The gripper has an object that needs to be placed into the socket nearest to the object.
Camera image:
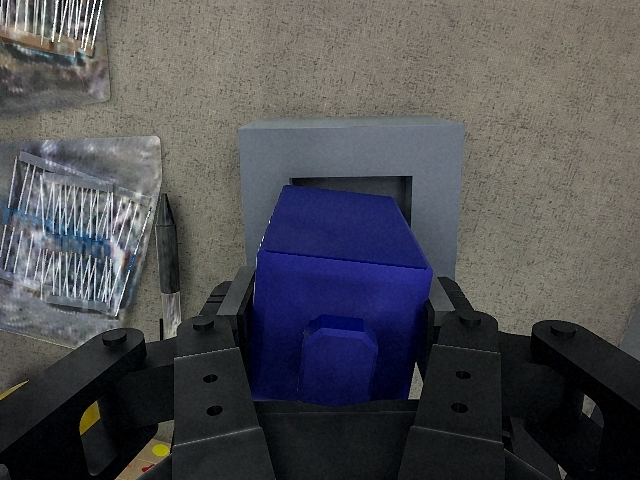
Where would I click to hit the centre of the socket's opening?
[350, 235]
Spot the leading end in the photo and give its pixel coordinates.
[332, 242]
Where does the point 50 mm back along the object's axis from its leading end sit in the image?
[333, 294]
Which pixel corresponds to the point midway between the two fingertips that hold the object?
[335, 298]
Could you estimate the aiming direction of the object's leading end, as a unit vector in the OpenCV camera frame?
[0.01, -0.32, 0.95]
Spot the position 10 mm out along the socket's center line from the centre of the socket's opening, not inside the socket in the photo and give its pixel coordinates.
[352, 242]
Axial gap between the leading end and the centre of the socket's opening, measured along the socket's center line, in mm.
2.4 mm
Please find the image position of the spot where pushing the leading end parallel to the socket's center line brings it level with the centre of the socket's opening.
[332, 241]
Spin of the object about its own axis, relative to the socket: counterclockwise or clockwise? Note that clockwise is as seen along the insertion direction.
Clockwise
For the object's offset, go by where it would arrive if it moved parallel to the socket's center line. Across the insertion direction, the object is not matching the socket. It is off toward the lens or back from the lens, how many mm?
Back from the lens, 1.4 mm.
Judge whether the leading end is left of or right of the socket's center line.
Left
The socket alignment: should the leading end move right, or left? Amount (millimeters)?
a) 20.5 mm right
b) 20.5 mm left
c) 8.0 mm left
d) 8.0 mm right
d
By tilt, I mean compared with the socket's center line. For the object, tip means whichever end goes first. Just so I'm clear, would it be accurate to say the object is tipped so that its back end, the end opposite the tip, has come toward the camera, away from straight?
No
